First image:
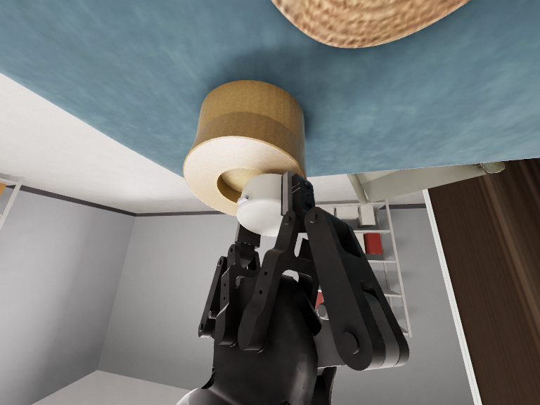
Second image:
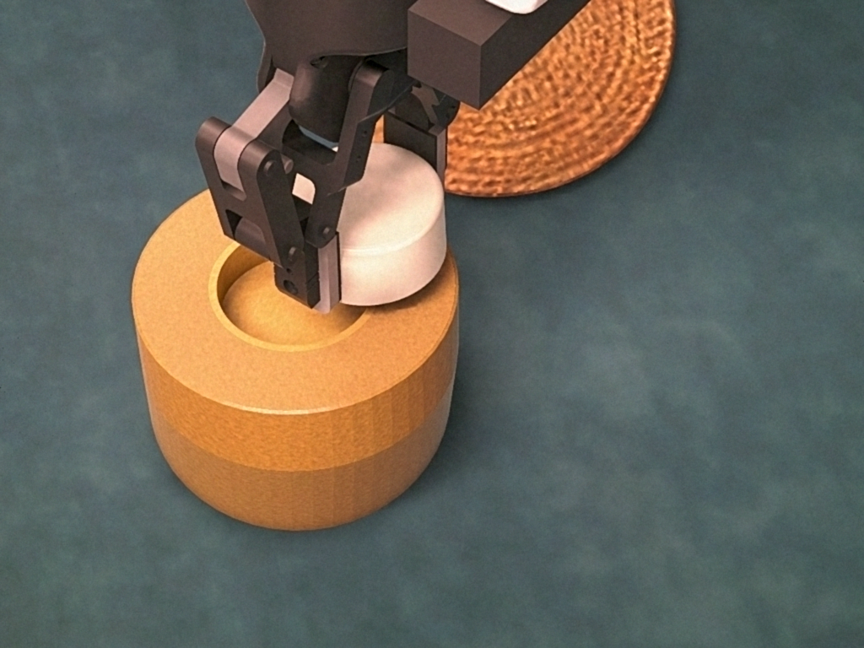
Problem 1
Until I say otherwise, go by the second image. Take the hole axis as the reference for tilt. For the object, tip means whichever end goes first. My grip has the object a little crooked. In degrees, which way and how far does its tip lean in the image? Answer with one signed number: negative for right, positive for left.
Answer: -2°
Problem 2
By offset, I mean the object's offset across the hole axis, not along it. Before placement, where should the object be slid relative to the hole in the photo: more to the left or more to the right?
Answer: It should be slid more to the left.
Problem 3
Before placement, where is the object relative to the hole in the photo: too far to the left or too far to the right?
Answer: It's too far to the right.
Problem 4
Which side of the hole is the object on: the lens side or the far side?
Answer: the far side
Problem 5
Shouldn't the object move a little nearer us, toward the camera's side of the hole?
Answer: Yes
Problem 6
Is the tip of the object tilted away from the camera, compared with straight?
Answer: No
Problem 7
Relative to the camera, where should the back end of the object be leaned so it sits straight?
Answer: Toward the camera
